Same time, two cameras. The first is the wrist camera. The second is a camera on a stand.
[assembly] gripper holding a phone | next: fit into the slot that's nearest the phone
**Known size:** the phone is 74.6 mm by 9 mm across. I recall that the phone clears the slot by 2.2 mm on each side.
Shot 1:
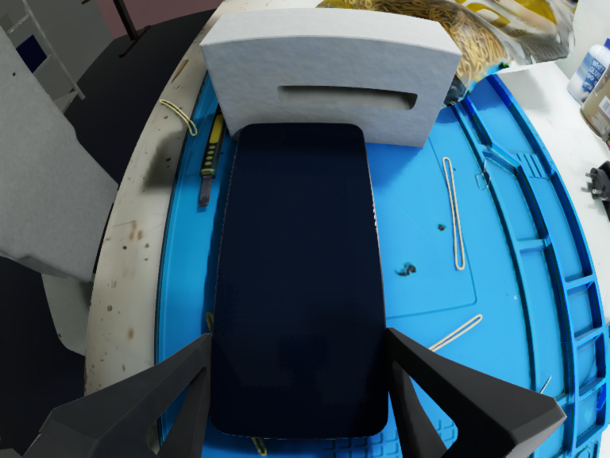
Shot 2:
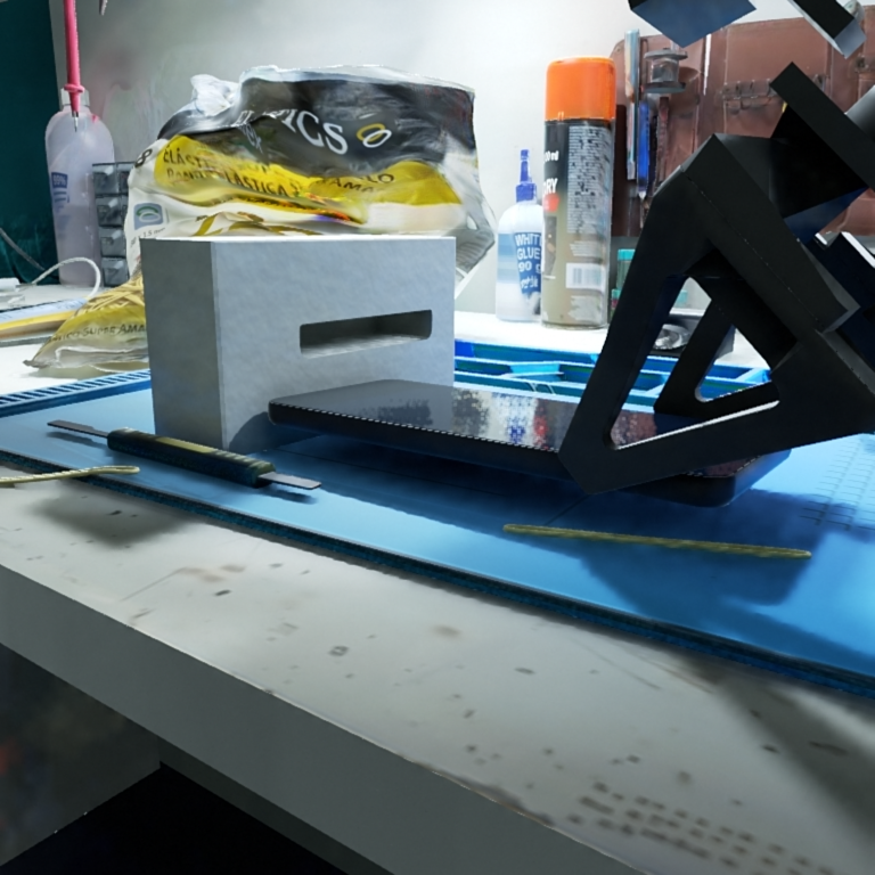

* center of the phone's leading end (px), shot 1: (301, 126)
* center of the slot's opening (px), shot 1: (348, 96)
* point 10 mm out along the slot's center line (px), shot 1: (349, 107)
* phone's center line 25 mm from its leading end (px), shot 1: (300, 156)
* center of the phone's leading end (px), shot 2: (330, 398)
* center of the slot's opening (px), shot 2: (371, 332)
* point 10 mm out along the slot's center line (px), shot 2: (389, 334)
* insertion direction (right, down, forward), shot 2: [-0.78, -0.17, 0.61]
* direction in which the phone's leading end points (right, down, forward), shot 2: [-0.81, -0.14, 0.57]
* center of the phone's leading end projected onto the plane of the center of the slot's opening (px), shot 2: (325, 397)
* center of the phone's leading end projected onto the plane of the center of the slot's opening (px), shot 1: (301, 123)
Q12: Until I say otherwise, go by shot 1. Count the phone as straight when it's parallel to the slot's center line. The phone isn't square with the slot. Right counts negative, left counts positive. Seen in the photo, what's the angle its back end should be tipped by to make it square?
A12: 3.1°
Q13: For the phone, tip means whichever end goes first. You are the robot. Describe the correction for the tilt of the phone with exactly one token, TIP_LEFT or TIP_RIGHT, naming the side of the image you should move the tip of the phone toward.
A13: TIP_RIGHT
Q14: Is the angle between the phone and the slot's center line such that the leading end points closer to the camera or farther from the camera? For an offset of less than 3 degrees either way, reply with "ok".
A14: ok
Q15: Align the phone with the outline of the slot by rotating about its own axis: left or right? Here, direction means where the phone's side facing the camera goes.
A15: left
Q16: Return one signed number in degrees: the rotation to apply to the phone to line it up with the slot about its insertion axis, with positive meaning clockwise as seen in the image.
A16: -2.0
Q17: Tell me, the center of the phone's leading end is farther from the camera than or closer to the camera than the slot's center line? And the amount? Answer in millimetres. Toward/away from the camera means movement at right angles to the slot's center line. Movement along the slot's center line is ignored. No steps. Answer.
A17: 23 mm farther
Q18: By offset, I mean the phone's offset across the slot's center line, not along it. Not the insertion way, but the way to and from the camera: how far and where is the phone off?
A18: 23 mm too far from the camera
